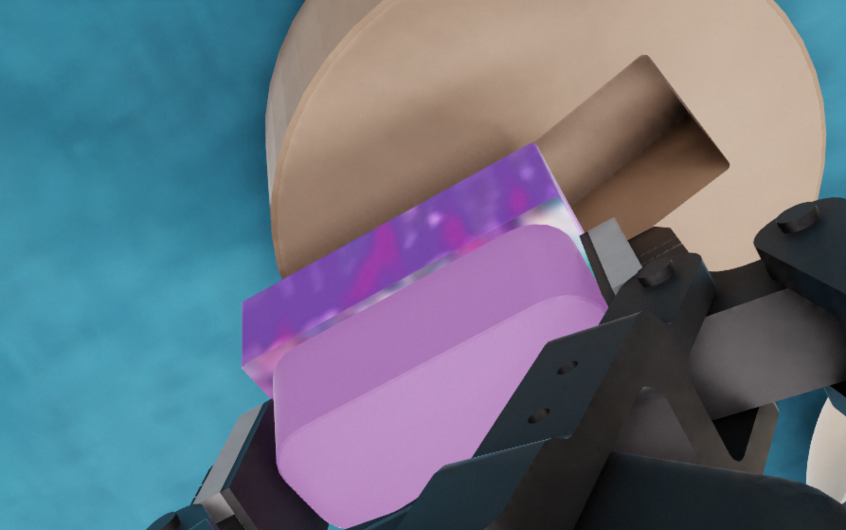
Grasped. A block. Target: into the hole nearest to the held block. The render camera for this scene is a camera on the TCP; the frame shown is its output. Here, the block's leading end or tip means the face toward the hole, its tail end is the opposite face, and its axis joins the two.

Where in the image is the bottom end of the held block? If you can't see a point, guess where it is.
(424, 282)
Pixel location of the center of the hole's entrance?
(558, 215)
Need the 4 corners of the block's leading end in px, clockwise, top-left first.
(238, 303), (534, 140), (601, 262), (328, 405)
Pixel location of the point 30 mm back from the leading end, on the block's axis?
(450, 385)
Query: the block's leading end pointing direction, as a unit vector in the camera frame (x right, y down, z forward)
[-0.18, -0.59, 0.79]
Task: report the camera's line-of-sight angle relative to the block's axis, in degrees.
36°
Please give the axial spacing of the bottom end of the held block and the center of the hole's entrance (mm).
6.1 mm
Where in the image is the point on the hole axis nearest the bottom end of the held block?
(566, 231)
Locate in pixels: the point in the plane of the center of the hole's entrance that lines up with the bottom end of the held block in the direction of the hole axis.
(419, 264)
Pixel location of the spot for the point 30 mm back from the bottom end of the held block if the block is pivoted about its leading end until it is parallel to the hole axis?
(451, 383)
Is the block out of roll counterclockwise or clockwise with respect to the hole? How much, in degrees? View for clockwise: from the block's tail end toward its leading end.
clockwise, 12°
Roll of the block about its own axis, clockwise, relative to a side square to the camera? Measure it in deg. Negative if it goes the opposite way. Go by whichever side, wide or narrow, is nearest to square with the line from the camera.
-17
